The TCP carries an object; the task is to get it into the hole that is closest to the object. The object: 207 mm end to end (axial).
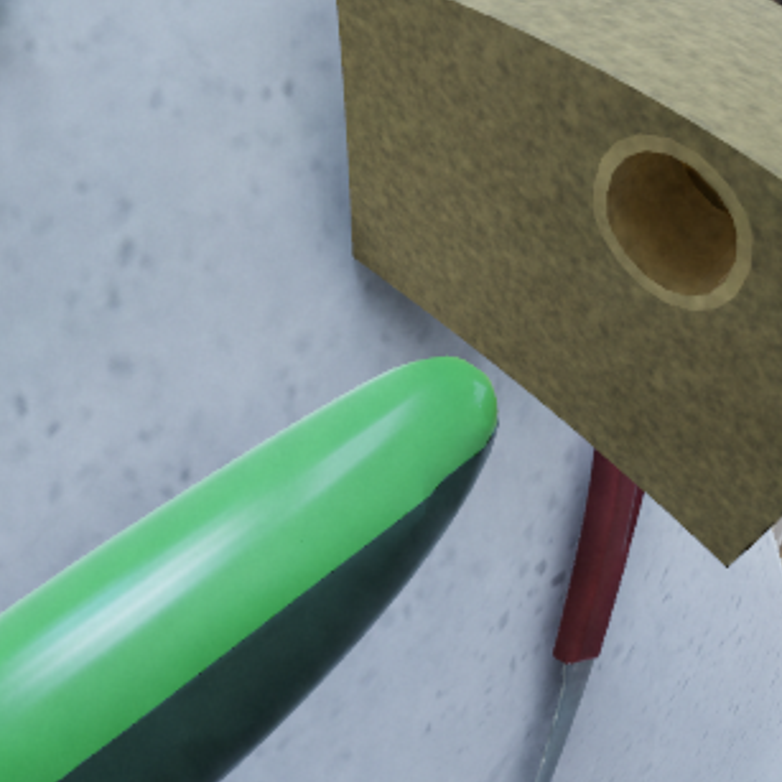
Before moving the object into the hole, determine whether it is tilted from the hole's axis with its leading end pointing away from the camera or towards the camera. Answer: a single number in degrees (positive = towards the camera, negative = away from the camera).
1
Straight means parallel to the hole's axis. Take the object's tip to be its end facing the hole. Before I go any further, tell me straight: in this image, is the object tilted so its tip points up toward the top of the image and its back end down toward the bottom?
Yes
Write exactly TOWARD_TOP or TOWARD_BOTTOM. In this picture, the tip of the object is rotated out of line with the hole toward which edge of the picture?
TOWARD_TOP
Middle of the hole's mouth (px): (669, 225)
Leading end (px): (479, 377)
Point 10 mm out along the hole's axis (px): (620, 274)
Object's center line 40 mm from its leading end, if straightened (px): (80, 707)
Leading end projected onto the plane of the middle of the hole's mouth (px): (657, 211)
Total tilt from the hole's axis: 2°
